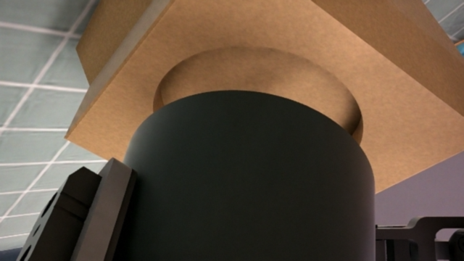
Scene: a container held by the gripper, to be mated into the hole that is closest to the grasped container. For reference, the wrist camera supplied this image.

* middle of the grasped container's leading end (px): (246, 189)
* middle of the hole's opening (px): (255, 127)
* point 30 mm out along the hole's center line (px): (243, 194)
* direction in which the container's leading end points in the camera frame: [0.15, -0.66, 0.74]
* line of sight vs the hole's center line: 49 degrees
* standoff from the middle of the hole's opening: 35.9 mm
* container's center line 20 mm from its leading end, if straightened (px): (236, 247)
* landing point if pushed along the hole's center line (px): (260, 106)
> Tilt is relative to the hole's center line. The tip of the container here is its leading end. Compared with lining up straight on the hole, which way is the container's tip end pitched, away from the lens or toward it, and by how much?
Away from the lens, 7°
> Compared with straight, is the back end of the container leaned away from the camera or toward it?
Toward the camera
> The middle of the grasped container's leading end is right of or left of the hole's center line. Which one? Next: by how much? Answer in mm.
right, 0.6 mm
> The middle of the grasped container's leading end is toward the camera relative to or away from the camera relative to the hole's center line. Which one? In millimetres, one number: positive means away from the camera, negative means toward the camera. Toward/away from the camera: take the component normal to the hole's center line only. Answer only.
-11.9
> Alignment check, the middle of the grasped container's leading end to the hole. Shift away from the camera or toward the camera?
away
